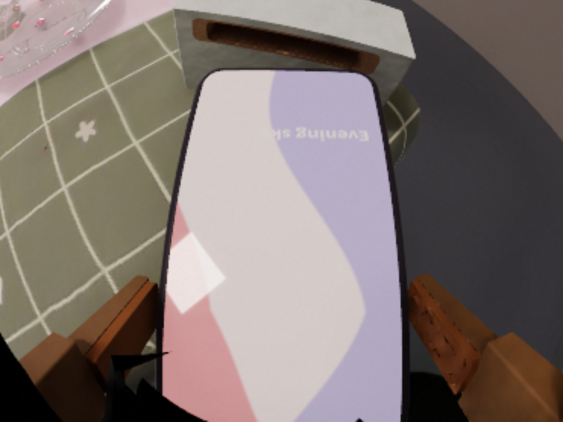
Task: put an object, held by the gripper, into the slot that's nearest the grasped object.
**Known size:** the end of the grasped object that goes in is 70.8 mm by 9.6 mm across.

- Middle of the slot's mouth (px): [284, 44]
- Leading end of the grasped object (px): [287, 73]
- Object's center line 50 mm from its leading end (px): [284, 192]
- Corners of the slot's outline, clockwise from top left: [206, 21], [367, 53], [359, 70], [207, 40]
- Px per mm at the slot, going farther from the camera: 1.7
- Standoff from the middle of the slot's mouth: 16.1 mm
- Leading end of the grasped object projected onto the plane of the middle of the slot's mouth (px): [292, 48]
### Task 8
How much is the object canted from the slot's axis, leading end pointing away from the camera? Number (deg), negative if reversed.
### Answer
-0.5
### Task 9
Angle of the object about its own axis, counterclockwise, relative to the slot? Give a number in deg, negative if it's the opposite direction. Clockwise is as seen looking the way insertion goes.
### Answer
+8.8
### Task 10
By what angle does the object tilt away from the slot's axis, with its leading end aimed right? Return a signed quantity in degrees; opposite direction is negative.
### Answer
-6.5
